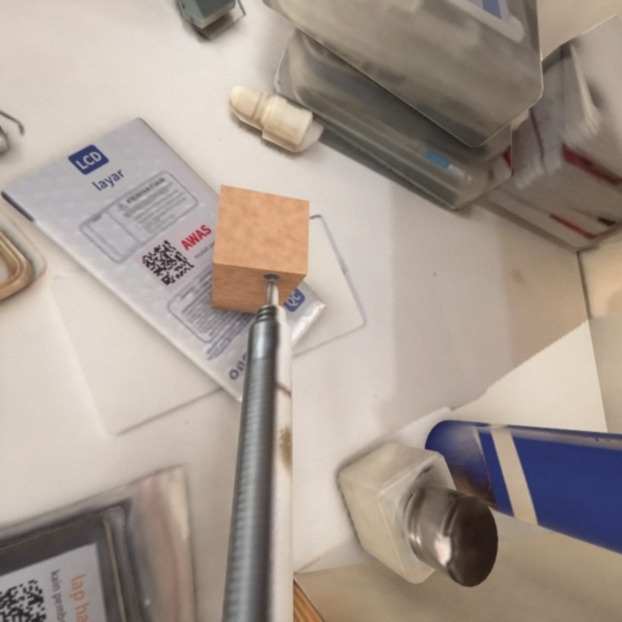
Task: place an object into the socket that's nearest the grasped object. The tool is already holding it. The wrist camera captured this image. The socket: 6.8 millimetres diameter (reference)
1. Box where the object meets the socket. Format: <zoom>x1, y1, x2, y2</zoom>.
<zoom>220, 250, 320, 350</zoom>
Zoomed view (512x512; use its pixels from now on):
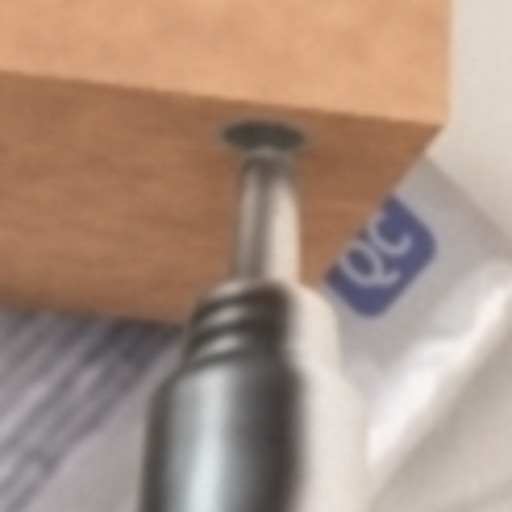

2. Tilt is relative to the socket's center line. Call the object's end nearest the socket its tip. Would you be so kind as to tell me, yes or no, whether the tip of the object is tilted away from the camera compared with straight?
Yes

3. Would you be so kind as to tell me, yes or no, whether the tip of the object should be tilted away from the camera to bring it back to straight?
No

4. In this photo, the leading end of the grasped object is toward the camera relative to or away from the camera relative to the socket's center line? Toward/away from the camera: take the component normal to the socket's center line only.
Away

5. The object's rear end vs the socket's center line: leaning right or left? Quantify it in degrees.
0°

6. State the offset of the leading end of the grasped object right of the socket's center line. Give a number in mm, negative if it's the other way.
1

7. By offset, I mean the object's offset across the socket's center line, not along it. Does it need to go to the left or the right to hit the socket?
left
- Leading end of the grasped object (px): (269, 168)
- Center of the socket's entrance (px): (263, 137)
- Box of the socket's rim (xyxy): [222, 122, 304, 151]
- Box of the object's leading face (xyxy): [239, 147, 298, 187]
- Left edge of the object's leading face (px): (239, 166)
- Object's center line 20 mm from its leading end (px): (260, 354)
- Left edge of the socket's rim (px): (222, 134)
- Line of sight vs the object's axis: 47°
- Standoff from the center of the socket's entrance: 1 mm
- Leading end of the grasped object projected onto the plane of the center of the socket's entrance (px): (269, 155)
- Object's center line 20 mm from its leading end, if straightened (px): (257, 396)
